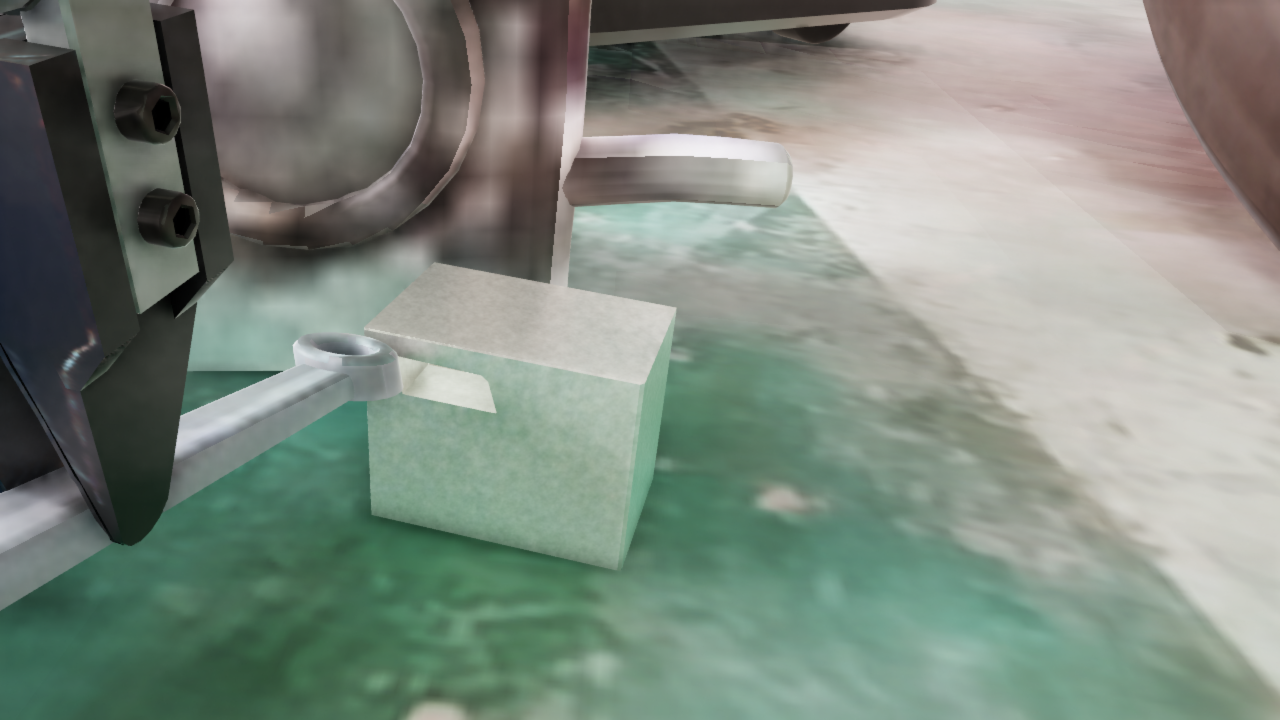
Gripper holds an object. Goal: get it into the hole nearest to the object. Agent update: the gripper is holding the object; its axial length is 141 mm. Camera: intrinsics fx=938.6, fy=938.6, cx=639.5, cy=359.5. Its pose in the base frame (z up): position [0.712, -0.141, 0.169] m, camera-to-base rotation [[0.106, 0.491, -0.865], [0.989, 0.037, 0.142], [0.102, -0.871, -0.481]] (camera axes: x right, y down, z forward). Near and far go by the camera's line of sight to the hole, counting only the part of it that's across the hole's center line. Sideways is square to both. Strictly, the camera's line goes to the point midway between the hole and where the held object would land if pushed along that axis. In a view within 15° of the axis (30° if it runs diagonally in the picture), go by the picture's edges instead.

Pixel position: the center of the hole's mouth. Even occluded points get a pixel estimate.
[444, 384]
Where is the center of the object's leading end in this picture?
[370, 352]
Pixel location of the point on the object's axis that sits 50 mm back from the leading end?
[210, 429]
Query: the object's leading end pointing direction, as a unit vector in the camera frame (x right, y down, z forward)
[0.18, -0.23, 0.96]
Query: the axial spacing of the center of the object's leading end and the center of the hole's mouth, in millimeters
2.1 mm
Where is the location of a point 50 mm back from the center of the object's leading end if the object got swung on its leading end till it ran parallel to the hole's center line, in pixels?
[214, 505]
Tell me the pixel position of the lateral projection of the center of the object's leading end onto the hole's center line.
[440, 389]
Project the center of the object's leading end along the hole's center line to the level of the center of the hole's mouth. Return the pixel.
[375, 347]
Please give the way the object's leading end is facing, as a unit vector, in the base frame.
[-0.92, 0.30, -0.25]
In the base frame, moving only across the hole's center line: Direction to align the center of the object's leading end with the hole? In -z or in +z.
-z
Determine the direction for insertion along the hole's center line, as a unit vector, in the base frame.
[-0.95, 0.31, 0.00]
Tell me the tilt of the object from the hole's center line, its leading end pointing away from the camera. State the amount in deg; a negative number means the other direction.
+12
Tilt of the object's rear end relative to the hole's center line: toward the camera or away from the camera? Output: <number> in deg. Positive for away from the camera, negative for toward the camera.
-12
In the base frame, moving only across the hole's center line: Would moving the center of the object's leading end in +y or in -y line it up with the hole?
+y
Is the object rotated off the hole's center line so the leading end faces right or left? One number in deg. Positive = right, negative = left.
+8
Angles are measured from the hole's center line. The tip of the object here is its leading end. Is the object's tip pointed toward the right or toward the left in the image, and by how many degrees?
Toward the right, 8°
